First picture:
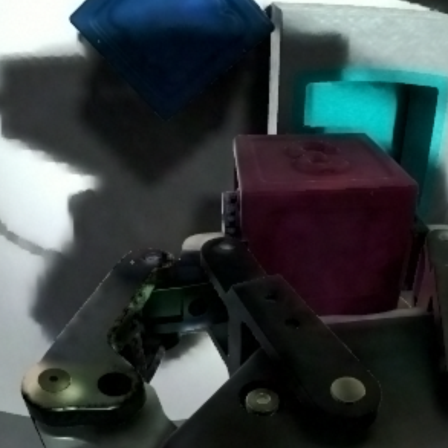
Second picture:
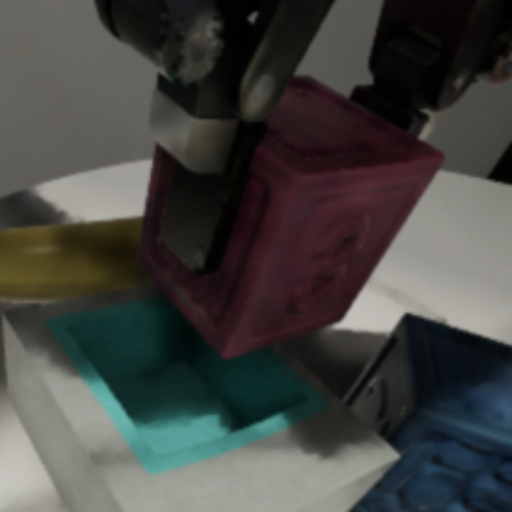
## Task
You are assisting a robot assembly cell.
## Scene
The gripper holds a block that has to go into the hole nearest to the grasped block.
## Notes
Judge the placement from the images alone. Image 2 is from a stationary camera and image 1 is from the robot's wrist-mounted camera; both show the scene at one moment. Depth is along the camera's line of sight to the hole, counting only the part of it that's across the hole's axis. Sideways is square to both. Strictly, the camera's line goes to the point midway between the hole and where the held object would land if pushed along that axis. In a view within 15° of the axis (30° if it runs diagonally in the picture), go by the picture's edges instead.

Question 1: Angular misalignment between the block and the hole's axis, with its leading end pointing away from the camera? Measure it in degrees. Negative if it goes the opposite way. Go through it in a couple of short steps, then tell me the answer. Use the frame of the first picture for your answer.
If it were straight, the block would be seen about 29° from end-on
It's seen about 27° from end-on
Its rear end leans 29 - 27 = 2° nearer to the camera, so its leading end points further from the camera
Answer: 2
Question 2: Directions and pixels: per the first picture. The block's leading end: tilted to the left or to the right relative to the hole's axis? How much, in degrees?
3 degrees left
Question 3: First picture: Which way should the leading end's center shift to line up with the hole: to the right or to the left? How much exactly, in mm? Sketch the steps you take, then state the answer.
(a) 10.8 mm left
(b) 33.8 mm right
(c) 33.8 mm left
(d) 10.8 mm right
Leading end at (299, 195), hole at (368, 149)
Gap along the axis ≈ 9.7 mm
Pushed straight in, it lands at (296, 185)
Its miss has a component of 80.5 px to the left
Scale that way ≈ 2.38 px/mm
Offset = 80.5 / 2.38 = 33.8 mm
Answer: b
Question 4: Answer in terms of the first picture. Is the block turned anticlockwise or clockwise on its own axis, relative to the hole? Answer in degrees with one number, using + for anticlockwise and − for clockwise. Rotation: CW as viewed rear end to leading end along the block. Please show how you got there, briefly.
Across its leading end, its midline runs from (234, 197) to (361, 193)
Matched to the hole, that would run from (234, 196) to (361, 194)
So it's rolled about 1° anticlockwise
Answer: 1
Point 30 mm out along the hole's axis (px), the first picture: (390, 181)
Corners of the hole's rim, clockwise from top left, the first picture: (306, 79), (439, 84), (418, 209), (296, 212)
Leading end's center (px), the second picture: (237, 292)
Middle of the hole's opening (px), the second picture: (186, 363)
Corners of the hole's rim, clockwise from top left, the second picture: (63, 325), (205, 296), (313, 402), (159, 460)
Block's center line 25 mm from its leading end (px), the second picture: (264, 223)
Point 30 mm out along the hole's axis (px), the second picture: (213, 277)
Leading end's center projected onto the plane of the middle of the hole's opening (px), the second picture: (228, 316)
